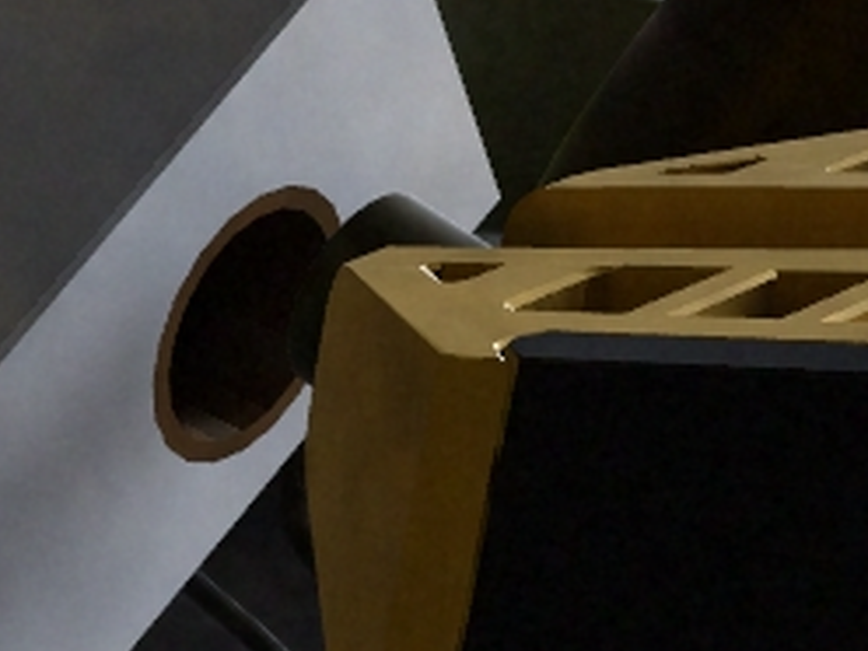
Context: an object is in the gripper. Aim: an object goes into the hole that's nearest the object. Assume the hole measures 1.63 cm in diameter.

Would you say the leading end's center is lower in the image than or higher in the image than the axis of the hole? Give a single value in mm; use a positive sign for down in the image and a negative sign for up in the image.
-5.2

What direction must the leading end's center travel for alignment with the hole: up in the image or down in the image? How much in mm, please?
Down, 5.2 mm

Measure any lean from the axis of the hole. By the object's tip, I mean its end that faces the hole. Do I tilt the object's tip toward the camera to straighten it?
No.

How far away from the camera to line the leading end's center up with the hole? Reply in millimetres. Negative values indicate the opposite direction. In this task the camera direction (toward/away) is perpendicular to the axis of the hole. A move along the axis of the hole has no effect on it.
-0.5

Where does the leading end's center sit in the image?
(353, 286)

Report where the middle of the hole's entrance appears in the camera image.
(250, 325)

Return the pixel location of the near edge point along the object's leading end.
(308, 264)

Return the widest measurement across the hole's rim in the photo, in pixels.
252 px

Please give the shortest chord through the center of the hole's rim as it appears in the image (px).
131 px

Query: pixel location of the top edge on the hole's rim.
(306, 211)

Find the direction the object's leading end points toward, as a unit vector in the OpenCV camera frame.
[-0.74, -0.49, 0.45]

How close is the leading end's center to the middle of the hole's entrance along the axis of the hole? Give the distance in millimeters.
5.4 mm

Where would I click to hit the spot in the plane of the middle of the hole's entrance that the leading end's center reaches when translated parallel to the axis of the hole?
(289, 255)
